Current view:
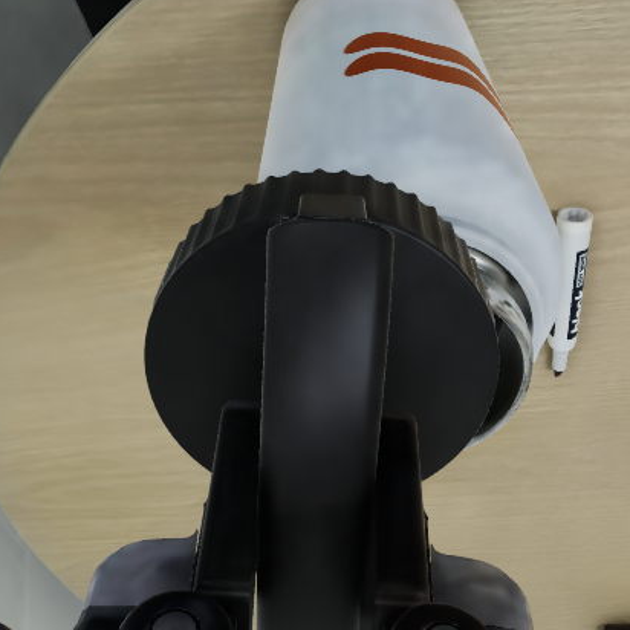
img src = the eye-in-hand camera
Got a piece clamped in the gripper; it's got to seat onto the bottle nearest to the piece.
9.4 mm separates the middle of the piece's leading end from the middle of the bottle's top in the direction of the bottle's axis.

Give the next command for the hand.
Swing the piece's rear end 8° away from the camera, pivoting on its leading end. Move the piece 19 mm right and 28 mm away from the camera. Then guide it straight on.
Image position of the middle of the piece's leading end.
(323, 319)
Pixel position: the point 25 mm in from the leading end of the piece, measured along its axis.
(320, 388)
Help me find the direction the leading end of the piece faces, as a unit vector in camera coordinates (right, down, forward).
[0.01, -0.44, 0.90]
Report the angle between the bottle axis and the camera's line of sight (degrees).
43
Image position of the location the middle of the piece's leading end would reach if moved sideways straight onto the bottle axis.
(416, 408)
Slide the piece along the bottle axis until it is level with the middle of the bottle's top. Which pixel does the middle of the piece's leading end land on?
(324, 293)
